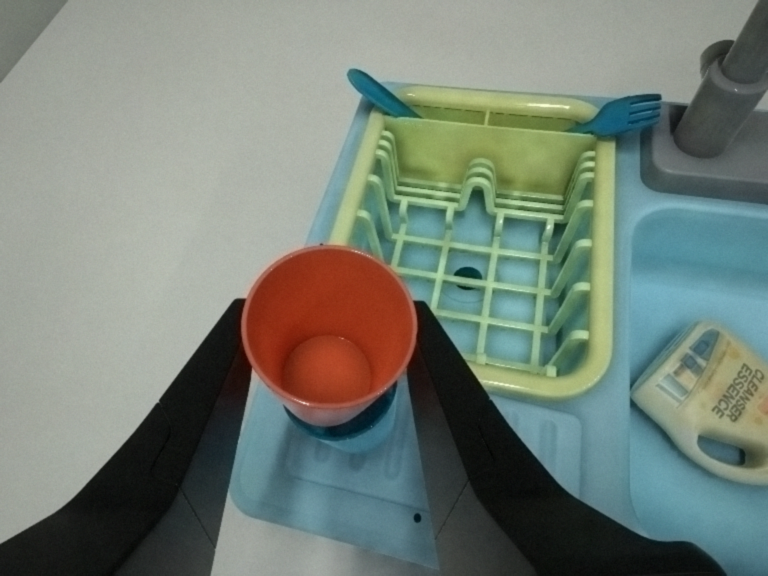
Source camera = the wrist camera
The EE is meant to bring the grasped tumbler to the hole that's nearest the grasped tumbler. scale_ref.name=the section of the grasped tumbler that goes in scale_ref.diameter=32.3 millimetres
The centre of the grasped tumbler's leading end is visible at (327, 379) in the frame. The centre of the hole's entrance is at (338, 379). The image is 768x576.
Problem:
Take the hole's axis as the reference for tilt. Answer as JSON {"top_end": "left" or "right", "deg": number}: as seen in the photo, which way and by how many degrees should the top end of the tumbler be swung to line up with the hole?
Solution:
{"top_end": "left", "deg": 13}
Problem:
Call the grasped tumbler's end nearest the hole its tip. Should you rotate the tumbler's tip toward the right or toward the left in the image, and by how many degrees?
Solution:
Toward the right, 13°
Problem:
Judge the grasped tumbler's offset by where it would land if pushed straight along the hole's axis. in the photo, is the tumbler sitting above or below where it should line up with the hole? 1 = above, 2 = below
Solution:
2
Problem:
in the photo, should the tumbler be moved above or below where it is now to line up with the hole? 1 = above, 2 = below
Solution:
1
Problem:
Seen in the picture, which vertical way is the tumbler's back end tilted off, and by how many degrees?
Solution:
Down, 3°
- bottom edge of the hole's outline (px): (335, 437)
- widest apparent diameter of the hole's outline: 113 px
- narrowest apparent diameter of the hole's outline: 104 px
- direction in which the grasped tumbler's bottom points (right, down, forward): [-0.12, 0.42, 0.90]
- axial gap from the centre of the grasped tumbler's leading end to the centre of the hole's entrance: 7.5 mm
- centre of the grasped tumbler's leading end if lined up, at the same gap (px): (334, 372)
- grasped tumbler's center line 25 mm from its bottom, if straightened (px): (309, 351)
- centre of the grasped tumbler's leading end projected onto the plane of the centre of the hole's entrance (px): (331, 385)
